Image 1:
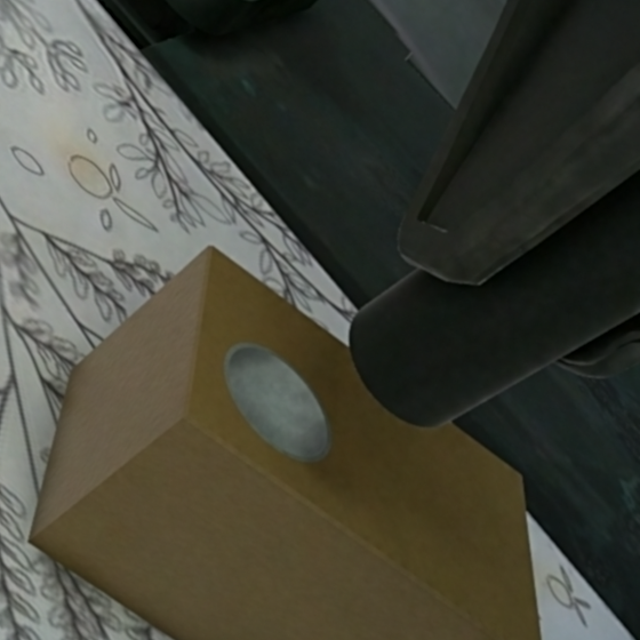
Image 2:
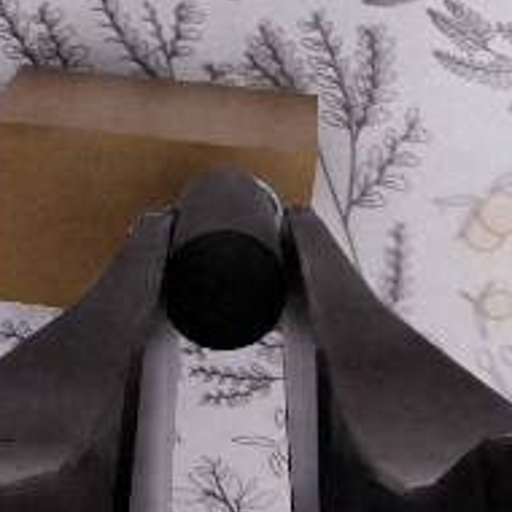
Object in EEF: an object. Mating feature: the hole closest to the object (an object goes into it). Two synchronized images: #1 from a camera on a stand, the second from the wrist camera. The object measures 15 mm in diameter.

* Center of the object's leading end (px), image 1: (403, 365)
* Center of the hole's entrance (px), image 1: (278, 401)
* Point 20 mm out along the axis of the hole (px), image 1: (404, 304)
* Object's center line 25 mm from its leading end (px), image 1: (591, 244)
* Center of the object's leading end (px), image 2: (223, 218)
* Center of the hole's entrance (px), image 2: (232, 219)
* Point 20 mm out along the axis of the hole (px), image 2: (223, 275)
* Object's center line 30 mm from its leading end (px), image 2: (224, 277)
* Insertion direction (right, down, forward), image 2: [0.03, -0.40, 0.91]
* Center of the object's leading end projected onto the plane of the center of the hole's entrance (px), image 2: (232, 170)
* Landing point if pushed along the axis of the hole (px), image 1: (280, 454)
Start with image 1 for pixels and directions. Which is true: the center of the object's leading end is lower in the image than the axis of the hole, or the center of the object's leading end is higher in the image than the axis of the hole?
Lower
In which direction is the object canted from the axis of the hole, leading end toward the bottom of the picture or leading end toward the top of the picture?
Up
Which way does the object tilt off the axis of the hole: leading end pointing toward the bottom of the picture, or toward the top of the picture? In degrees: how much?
Up, 3°
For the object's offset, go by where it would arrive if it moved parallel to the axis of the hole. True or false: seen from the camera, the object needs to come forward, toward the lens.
False
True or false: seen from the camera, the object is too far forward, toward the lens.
True
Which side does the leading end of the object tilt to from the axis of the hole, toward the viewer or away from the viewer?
Away
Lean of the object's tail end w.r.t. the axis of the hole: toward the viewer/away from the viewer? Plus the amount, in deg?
Toward, 12°
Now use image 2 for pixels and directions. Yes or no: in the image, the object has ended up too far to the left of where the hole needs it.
Yes
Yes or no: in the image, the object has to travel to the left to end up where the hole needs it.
No
